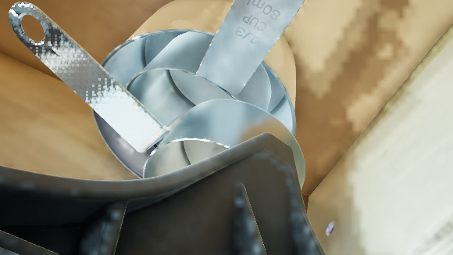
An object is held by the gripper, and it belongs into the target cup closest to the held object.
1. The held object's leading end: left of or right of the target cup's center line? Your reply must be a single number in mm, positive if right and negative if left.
21.7

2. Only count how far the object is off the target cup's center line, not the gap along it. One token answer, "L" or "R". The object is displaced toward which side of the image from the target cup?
R

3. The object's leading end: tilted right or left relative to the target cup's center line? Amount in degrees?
8 degrees right

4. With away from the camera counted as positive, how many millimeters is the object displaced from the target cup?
0.9 mm

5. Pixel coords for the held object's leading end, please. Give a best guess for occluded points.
(239, 153)

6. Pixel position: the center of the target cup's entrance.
(191, 125)

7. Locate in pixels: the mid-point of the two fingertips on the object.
(270, 144)

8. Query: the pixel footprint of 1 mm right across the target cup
2.5

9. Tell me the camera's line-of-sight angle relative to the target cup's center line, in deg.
42

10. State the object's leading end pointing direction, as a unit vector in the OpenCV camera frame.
[0.38, -0.55, 0.74]

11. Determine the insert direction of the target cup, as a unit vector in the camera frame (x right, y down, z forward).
[0.25, -0.59, 0.77]

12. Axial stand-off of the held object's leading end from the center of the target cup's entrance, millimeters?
4.5 mm

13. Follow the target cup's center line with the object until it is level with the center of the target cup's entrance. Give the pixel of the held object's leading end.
(241, 146)
